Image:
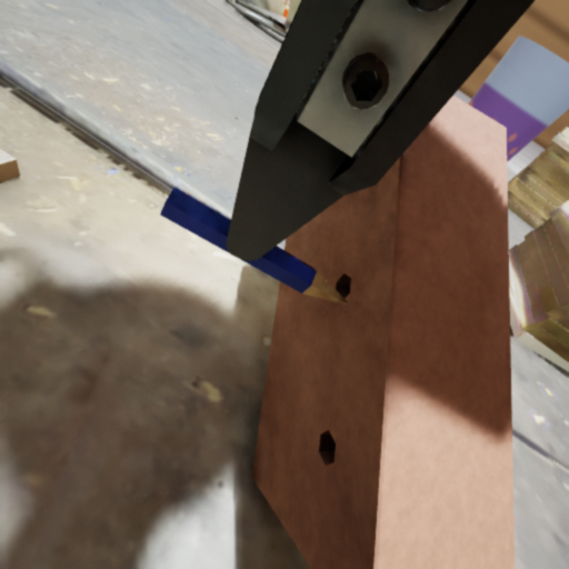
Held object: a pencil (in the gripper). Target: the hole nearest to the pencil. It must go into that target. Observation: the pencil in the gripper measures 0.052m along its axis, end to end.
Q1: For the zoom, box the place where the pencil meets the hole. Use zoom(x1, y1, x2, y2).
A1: zoom(220, 200, 410, 390)
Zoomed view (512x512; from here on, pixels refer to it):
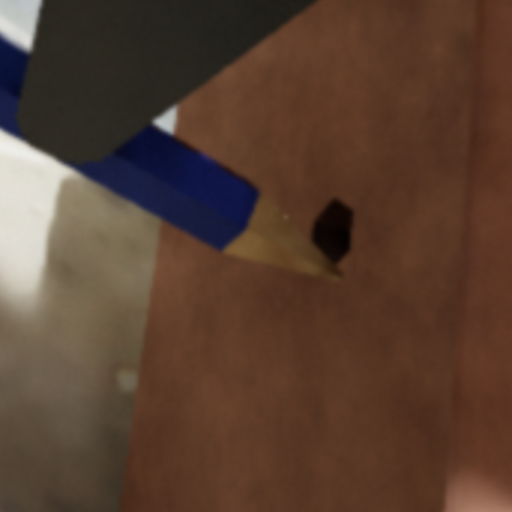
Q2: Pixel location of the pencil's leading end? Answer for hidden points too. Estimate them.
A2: (339, 276)
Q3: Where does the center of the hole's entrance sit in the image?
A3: (330, 235)
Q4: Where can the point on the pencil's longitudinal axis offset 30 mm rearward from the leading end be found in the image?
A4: (91, 132)
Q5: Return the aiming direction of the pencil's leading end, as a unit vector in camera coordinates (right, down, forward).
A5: [0.83, 0.46, 0.33]
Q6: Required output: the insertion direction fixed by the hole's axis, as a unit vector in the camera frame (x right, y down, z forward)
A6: [0.91, 0.20, 0.36]
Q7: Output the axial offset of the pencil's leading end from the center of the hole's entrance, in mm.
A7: 2.4 mm
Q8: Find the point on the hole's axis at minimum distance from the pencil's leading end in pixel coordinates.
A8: (312, 231)
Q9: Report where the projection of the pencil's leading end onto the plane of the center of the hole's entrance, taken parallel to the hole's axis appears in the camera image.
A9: (358, 280)
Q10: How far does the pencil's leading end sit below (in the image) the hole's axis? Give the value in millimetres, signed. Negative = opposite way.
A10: 4.1
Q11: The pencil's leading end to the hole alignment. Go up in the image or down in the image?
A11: up
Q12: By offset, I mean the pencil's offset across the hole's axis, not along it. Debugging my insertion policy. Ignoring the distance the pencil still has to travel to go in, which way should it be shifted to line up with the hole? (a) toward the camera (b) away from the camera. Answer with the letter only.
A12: b
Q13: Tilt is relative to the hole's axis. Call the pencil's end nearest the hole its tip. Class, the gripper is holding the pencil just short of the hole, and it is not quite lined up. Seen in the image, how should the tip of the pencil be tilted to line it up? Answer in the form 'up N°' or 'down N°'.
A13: up 15°
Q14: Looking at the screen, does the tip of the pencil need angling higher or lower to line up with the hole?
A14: Higher
